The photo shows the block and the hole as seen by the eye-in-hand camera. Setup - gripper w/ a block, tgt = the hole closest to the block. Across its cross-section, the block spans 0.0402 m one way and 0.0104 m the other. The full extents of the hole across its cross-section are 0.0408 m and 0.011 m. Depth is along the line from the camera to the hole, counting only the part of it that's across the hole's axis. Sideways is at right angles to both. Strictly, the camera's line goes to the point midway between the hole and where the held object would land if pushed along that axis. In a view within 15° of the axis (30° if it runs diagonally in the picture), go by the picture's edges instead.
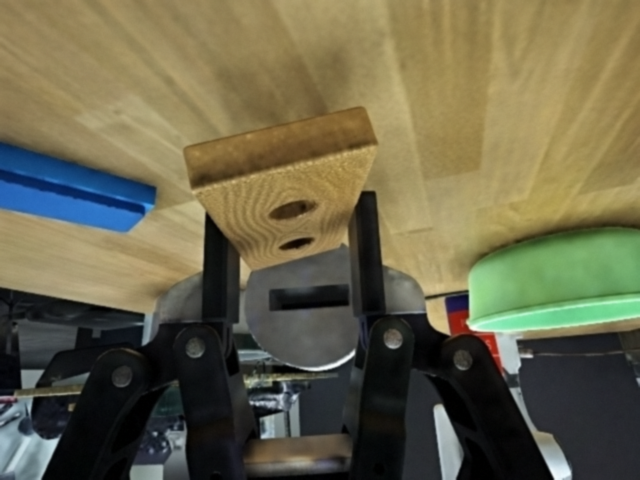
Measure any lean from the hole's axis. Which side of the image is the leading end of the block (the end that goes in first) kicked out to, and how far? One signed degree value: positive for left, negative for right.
3°

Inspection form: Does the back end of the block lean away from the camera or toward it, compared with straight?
The back end leans 7° toward the camera.

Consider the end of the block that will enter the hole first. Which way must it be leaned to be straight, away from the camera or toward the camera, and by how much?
Toward the camera, 7°

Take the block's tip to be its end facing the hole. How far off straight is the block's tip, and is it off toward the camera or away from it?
7°, away from the camera

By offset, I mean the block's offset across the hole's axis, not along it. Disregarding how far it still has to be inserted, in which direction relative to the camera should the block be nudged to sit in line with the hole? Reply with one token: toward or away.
toward

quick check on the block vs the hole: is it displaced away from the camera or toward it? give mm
away from the camera, 16.0 mm

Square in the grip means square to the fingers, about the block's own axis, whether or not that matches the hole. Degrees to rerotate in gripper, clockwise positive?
+14°

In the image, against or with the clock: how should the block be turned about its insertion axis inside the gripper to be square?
with the clock

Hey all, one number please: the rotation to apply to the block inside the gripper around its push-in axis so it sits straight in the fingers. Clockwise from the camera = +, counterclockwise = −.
14°

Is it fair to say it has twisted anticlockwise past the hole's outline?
Yes

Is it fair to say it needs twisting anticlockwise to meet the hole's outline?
No

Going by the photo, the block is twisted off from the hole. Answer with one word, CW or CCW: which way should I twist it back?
CW
